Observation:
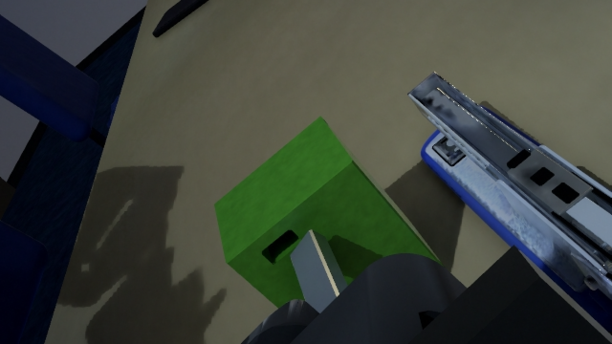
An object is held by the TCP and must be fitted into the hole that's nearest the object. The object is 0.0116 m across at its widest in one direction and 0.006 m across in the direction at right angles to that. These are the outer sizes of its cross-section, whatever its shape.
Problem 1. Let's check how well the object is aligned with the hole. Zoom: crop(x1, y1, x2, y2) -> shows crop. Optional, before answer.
crop(220, 190, 360, 330)
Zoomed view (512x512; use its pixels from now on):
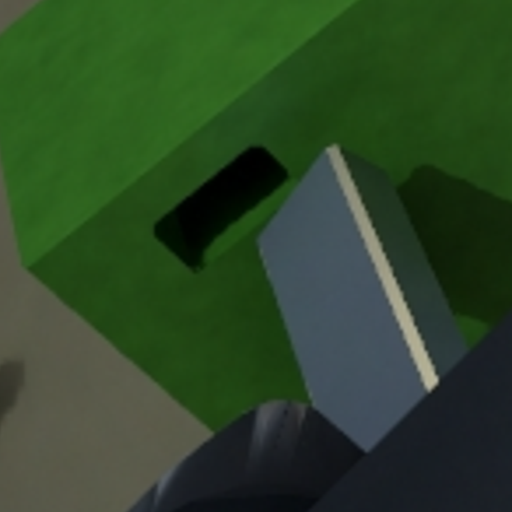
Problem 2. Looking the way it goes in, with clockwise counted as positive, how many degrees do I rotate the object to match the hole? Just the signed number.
+17
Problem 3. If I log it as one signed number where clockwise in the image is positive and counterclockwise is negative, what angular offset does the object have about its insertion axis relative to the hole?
-17°
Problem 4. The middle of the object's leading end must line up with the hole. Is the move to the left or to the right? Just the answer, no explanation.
Left
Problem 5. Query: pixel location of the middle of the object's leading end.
(319, 207)
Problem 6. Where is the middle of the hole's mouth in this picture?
(226, 208)
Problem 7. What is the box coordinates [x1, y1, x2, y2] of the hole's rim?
[146, 140, 304, 274]
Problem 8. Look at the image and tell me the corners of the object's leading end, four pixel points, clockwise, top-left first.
(330, 141), (386, 170), (308, 272), (252, 245)
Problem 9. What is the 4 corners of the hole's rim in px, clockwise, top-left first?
(146, 229), (257, 140), (304, 187), (195, 274)
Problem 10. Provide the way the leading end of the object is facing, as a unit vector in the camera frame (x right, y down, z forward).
[-0.22, -0.44, 0.87]
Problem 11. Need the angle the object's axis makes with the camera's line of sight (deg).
36°
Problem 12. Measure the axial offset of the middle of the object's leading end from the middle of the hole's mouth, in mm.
4.7 mm
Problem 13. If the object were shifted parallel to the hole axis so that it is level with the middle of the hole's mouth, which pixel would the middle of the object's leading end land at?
(306, 178)
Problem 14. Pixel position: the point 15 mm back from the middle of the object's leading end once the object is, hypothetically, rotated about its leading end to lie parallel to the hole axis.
(363, 310)
